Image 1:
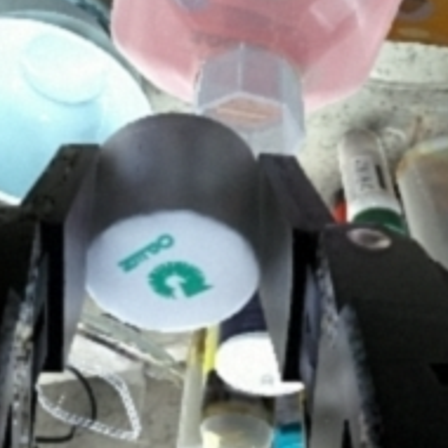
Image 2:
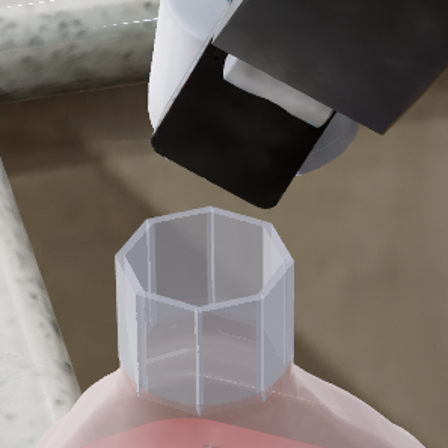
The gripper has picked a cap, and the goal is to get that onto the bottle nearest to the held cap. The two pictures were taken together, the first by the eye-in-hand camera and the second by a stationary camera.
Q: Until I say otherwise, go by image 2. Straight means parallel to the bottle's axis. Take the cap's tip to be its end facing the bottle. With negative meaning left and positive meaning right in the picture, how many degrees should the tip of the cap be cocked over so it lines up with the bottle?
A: 3°
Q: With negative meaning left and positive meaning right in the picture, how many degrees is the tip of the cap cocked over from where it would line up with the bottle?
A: -3°
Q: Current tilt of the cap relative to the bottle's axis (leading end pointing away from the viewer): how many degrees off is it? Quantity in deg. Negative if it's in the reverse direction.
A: 7
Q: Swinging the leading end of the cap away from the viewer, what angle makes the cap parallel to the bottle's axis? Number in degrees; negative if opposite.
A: -7
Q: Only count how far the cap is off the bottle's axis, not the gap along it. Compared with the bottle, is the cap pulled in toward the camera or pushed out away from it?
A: Pushed out
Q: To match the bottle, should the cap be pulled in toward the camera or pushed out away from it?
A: Pulled in
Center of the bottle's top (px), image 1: (244, 139)
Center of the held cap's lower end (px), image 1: (175, 179)
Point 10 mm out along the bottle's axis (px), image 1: (242, 170)
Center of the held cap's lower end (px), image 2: (254, 109)
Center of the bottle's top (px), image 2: (204, 258)
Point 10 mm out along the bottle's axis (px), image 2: (203, 205)
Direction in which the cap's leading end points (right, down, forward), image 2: [-0.03, 0.68, 0.73]
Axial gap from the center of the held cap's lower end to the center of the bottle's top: 19.4 mm
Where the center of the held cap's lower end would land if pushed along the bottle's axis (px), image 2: (255, 212)
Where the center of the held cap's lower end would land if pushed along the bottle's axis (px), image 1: (187, 117)
